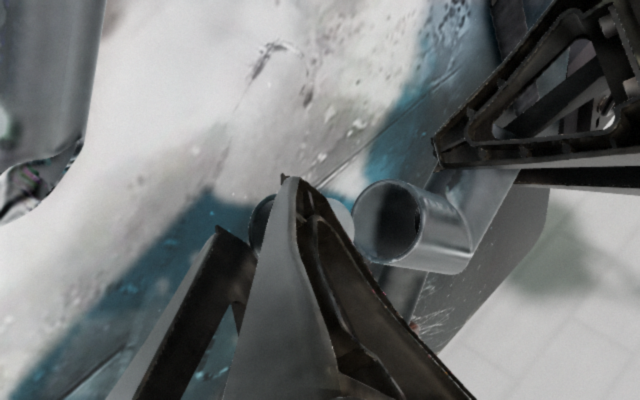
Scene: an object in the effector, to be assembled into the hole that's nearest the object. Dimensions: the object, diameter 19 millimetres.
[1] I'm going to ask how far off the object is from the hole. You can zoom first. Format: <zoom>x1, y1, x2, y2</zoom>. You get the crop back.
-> <zoom>250, 170, 480, 400</zoom>
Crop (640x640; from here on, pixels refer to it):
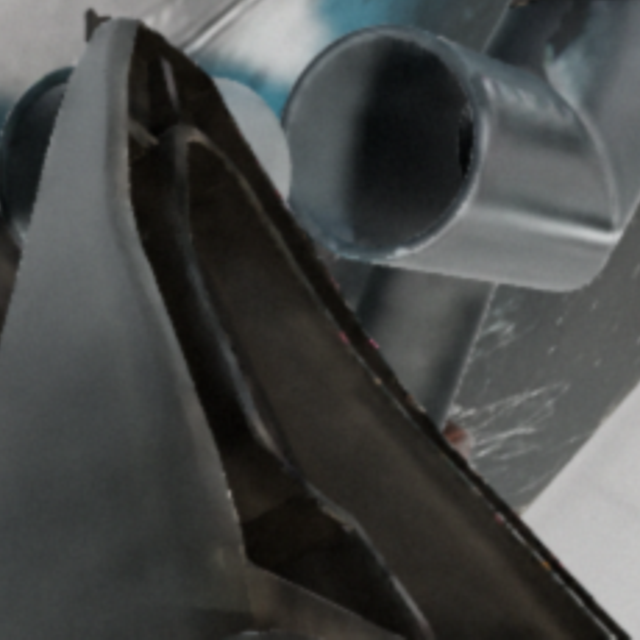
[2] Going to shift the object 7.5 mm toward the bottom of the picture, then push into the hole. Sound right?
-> Not yet. That move goes the wrong way. Swing the object's tail end 6° toward the top of the picture and 6° further from the camera, pivoting on its leading end. Shift the object 7.5 mm toward the top of the picture. Then guide it straight in.
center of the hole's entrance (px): (376, 141)
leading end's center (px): (210, 172)
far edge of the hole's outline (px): (290, 121)
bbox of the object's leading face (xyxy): [130, 78, 294, 266]
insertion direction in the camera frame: [0.57, 0.16, 0.80]
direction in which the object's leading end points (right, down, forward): [0.50, 0.04, 0.86]
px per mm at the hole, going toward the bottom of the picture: 8.7
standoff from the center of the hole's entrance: 31.1 mm
